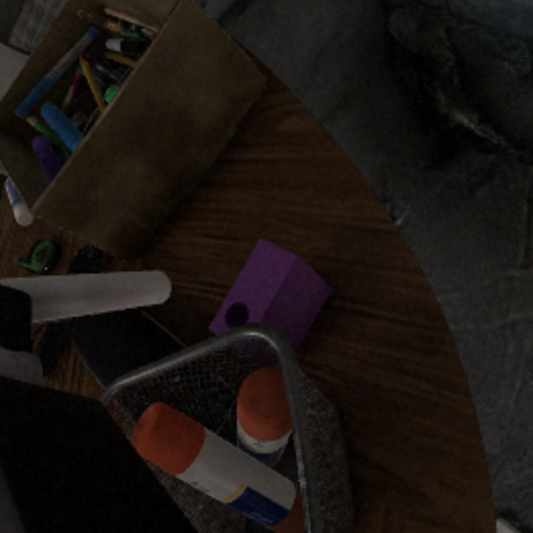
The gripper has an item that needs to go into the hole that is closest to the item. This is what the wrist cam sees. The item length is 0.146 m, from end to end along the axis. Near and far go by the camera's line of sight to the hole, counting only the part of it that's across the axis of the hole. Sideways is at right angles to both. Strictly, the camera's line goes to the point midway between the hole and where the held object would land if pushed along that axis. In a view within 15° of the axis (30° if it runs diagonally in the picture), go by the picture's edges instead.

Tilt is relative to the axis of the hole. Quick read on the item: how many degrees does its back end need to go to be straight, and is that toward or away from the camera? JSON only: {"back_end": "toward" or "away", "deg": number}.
{"back_end": "away", "deg": 13}
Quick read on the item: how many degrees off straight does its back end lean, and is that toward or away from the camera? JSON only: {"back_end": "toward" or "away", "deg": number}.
{"back_end": "toward", "deg": 13}
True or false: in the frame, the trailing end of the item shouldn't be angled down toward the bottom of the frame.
True
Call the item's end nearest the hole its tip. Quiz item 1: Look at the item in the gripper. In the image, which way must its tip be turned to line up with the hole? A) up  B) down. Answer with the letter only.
B
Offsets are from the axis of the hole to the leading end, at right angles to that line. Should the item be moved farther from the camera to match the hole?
Yes
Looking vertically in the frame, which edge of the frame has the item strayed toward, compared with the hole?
The bottom edge
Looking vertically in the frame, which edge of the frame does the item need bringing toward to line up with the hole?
The top edge
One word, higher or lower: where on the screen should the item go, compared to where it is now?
higher
